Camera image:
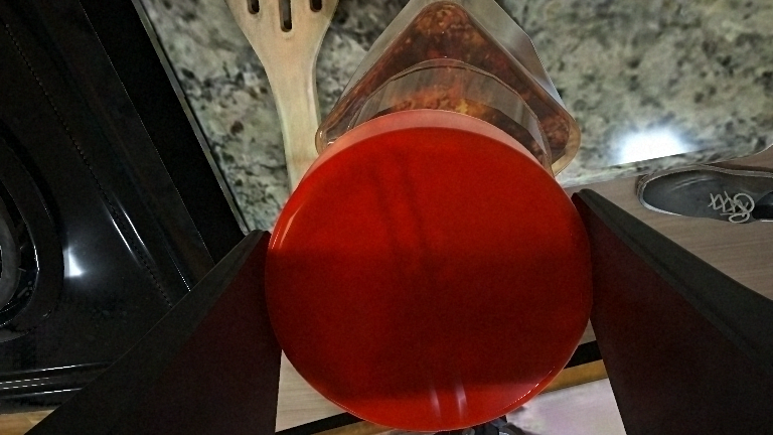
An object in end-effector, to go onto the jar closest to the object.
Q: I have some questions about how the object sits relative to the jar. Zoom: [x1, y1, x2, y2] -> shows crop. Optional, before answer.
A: [280, 15, 700, 435]
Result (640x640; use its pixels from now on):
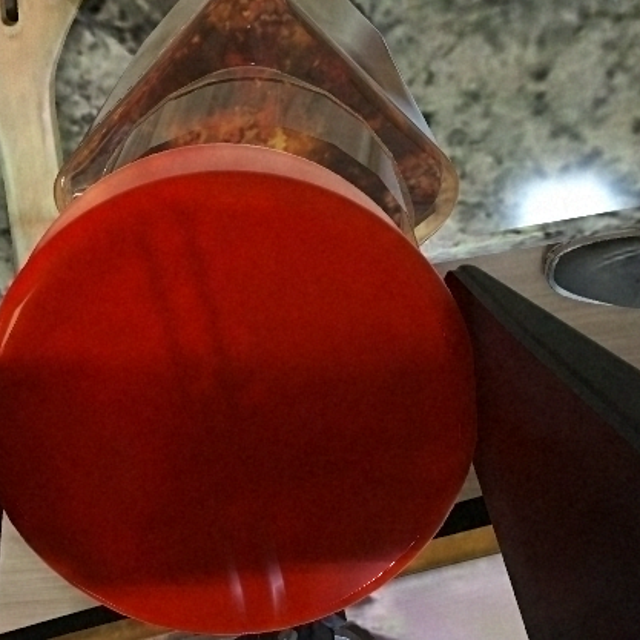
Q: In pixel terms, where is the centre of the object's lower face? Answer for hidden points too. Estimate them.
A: (219, 357)
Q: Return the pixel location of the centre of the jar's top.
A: (243, 293)
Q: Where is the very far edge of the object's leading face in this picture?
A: (203, 540)
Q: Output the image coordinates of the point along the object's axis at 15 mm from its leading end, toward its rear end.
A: (223, 404)
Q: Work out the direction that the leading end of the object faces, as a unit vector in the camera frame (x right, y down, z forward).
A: [0.03, -0.30, 0.95]
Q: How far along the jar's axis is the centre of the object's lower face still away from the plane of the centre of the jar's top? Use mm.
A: 13.2 mm
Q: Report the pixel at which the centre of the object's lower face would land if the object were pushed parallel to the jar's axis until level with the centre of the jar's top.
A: (225, 307)
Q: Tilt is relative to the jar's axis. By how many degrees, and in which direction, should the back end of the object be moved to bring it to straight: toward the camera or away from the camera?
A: 14.1°, away from the camera
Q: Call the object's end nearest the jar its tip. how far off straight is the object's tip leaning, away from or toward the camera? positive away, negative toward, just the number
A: +14.1°
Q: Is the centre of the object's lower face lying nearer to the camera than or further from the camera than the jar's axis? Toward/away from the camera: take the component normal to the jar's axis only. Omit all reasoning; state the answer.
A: further
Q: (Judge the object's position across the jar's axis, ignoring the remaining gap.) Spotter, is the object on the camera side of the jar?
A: No
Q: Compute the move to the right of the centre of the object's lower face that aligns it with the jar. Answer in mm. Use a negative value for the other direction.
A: 2.4
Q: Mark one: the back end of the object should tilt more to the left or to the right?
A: left
